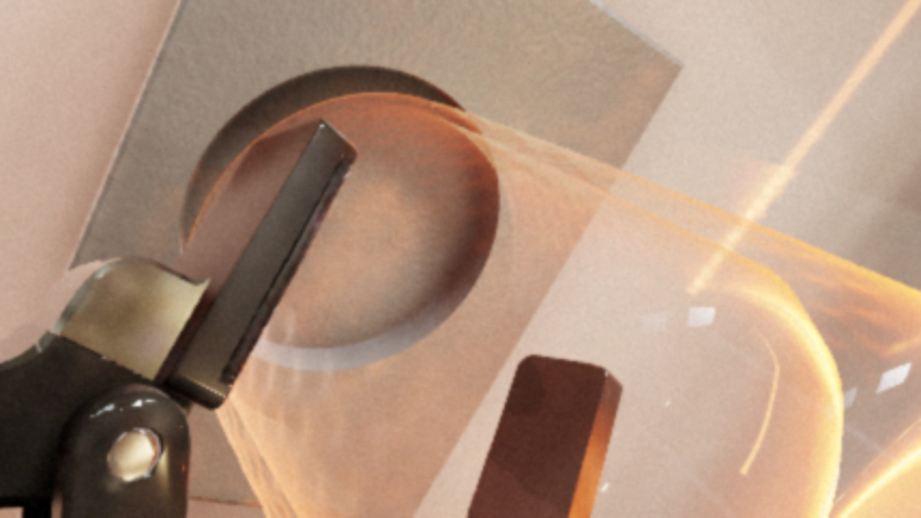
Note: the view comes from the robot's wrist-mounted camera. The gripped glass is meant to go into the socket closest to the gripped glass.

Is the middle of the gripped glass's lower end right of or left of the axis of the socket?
left

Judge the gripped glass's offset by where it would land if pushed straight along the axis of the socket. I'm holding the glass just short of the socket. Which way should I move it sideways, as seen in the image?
Right.

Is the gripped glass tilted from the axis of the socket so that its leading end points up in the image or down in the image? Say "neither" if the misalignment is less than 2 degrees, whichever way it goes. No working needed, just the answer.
down

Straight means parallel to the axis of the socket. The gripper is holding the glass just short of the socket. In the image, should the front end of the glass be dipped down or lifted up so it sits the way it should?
up

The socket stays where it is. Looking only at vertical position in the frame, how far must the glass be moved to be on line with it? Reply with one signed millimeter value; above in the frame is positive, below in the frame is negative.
+1 mm

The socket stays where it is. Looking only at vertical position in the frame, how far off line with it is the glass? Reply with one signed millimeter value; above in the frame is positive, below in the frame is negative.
-1 mm

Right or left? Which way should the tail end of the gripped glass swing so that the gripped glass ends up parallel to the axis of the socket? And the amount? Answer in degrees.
left, 6.4 degrees

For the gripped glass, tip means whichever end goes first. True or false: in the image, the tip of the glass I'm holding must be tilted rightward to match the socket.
True

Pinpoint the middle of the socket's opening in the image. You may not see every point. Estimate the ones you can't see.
(353,232)

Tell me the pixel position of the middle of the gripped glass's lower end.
(371,276)

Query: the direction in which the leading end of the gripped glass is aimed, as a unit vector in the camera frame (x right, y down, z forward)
[-0.43, -0.25, 0.87]

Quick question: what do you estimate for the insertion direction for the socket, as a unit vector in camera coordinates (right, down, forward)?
[-0.33, -0.36, 0.87]

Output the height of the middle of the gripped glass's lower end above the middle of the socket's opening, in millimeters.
20 mm

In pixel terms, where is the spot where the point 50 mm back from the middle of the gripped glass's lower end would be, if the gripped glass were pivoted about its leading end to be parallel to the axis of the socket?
(477,441)

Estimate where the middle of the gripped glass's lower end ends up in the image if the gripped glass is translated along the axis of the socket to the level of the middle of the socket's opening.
(346,238)

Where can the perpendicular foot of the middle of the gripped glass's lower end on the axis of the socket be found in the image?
(379,269)

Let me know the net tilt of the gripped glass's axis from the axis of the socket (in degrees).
8.6 degrees
